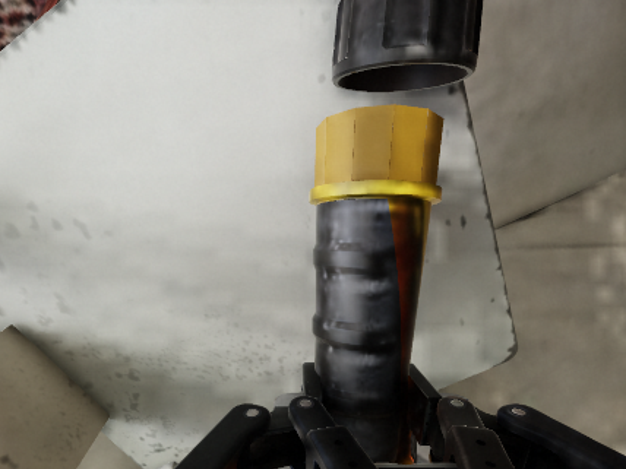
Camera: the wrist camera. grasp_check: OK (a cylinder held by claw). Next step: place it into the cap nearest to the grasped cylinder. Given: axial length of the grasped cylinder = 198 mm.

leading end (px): (377, 128)
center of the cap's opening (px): (399, 79)
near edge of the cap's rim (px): (402, 64)
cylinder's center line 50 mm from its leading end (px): (368, 265)
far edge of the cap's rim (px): (397, 90)
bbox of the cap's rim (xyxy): [337, 64, 466, 91]
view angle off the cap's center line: 81 deg
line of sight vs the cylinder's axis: 74 deg
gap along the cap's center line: 16.6 mm
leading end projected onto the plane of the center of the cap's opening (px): (382, 73)
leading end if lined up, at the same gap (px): (394, 130)
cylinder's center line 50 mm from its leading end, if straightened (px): (367, 262)

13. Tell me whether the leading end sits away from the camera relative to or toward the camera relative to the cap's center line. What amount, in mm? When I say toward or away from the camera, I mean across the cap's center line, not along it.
Hard to tell from this view: probably between 22.0 mm toward and 10.0 mm toward. A closer look or another angle would help.

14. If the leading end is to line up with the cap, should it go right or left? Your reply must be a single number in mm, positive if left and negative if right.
-6.5

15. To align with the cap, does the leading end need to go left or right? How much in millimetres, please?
right, 6.5 mm

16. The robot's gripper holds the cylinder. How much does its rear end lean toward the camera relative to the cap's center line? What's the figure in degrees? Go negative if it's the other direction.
12

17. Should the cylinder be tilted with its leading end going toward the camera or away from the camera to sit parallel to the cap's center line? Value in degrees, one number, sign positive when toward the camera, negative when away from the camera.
12
